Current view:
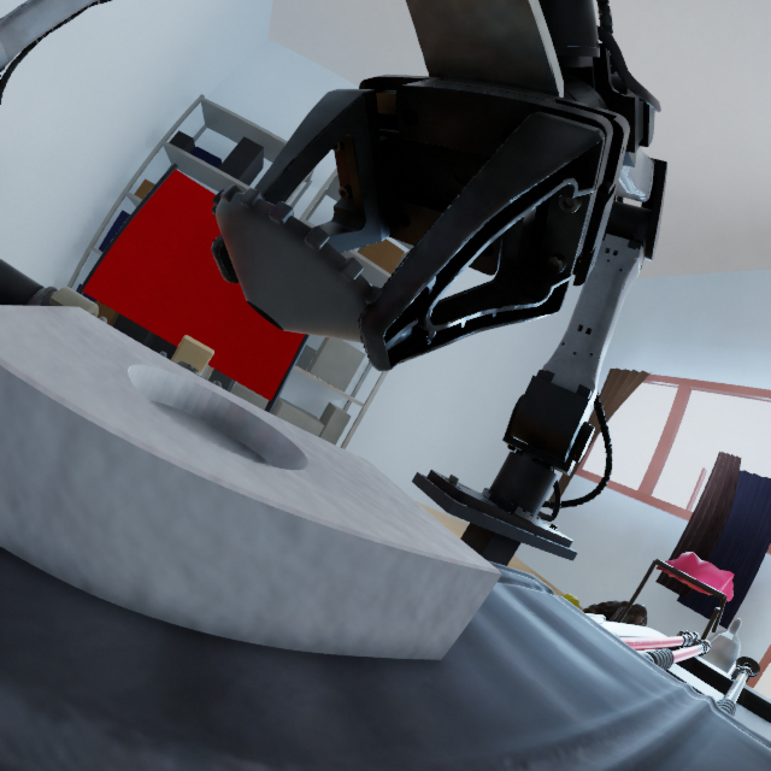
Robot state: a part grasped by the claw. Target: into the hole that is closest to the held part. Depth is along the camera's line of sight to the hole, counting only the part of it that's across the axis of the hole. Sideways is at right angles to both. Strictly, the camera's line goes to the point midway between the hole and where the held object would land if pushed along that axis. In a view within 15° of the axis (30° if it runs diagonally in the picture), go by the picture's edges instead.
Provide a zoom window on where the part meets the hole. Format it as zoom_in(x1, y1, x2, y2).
zoom_in(10, 220, 370, 580)
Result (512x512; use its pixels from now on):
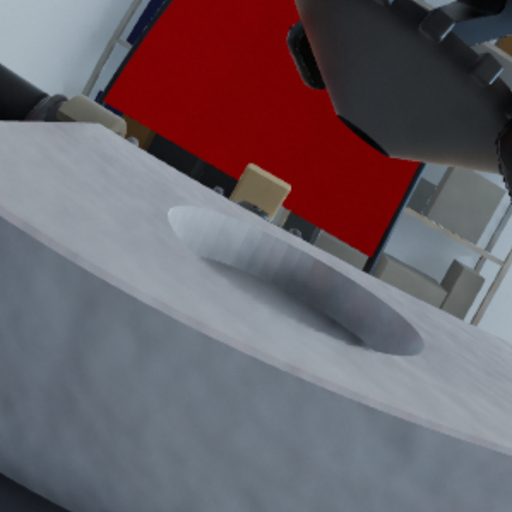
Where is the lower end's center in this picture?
(363, 136)
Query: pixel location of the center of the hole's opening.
(298, 276)
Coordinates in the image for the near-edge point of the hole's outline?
(282, 314)
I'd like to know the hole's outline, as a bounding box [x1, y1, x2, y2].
[168, 205, 424, 356]
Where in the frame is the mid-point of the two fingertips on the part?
(384, 113)
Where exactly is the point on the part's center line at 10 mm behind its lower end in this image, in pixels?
(401, 88)
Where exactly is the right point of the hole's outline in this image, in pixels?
(423, 340)
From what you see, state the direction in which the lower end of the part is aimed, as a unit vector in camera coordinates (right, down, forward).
[-0.58, 0.80, -0.15]
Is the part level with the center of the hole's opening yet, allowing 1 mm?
No
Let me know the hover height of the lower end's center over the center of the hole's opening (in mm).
25
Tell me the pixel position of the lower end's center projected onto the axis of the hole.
(372, 140)
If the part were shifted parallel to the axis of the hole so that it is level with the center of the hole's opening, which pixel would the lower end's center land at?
(290, 270)
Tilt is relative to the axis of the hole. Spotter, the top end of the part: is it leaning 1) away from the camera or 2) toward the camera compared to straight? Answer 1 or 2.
1
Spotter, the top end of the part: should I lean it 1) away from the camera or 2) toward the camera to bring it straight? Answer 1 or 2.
2
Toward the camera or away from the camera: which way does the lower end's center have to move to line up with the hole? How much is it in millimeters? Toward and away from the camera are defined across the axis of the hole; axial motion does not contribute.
1 mm toward
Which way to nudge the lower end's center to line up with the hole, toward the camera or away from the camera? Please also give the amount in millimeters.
1 mm toward
